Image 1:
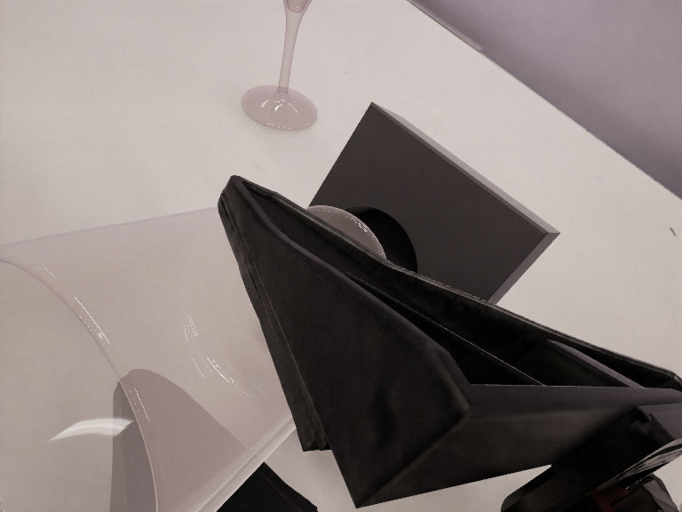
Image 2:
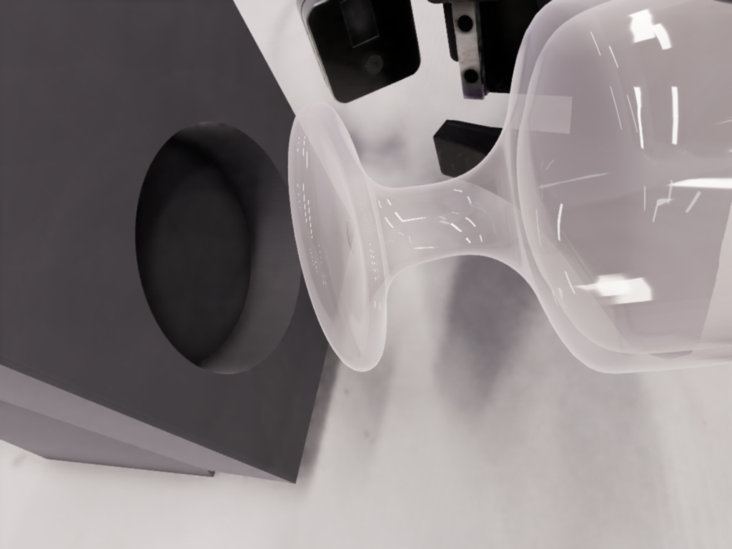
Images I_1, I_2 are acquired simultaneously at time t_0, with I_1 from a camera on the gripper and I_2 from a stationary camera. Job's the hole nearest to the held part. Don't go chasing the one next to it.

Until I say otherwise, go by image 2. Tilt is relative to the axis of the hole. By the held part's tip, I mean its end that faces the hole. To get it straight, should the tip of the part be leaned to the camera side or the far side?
Lean it 10° to the far side.

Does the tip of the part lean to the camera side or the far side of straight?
It leans to the camera side, by 10°.

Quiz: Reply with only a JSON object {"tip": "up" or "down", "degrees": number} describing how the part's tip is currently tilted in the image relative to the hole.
{"tip": "down", "degrees": 6}

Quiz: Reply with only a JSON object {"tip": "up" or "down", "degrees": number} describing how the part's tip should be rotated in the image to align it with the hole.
{"tip": "up", "degrees": 6}

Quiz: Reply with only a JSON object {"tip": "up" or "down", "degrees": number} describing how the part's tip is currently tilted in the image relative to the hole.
{"tip": "down", "degrees": 6}
